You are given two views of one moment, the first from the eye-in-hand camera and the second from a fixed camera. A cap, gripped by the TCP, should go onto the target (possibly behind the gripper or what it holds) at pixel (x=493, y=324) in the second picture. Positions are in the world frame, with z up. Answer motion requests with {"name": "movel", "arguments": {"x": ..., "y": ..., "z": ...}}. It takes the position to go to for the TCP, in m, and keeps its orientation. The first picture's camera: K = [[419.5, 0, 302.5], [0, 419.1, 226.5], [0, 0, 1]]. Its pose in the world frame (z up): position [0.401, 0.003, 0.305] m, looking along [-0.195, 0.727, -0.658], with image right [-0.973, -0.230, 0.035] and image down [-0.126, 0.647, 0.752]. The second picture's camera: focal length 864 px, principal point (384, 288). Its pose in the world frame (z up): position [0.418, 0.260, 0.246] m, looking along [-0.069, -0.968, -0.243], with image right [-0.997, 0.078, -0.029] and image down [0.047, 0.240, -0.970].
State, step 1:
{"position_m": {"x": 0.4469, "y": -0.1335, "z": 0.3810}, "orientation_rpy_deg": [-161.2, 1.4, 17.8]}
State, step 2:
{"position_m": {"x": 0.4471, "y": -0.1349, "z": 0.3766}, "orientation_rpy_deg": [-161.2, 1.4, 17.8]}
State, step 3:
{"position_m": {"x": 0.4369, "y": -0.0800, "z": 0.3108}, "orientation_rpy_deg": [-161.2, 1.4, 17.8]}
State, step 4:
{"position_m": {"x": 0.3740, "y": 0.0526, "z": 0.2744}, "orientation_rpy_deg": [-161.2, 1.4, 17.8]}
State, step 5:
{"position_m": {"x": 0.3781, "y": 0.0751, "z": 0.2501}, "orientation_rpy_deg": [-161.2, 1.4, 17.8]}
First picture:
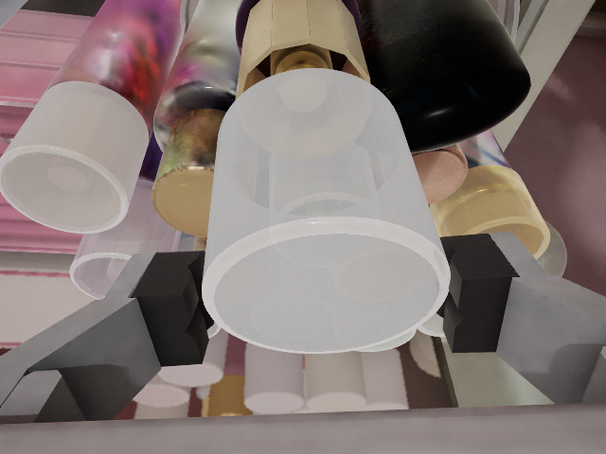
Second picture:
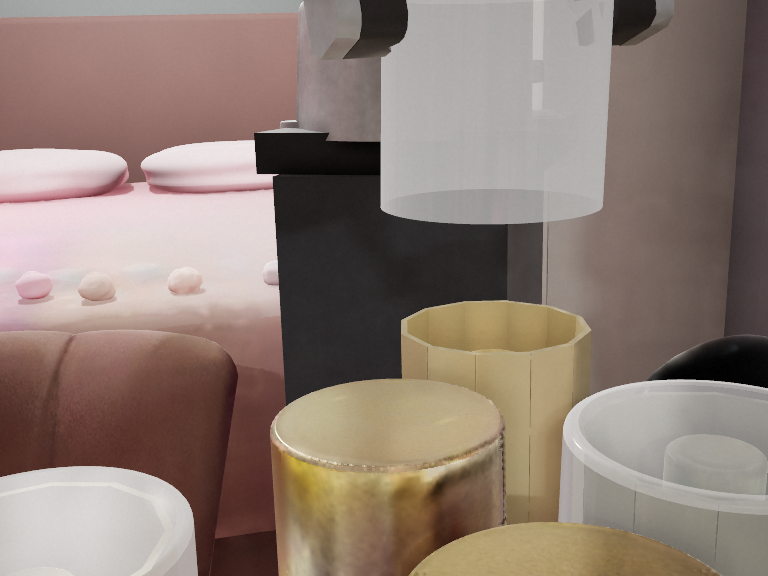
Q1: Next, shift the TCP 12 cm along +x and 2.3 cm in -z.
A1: {"name": "movel", "arguments": {"x": 0.4981, "y": 0.0751, "z": 0.2271}}
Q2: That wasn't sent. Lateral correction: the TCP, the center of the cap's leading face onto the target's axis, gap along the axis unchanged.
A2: {"name": "movel", "arguments": {"x": 0.3779, "y": 0.0782, "z": 0.2501}}
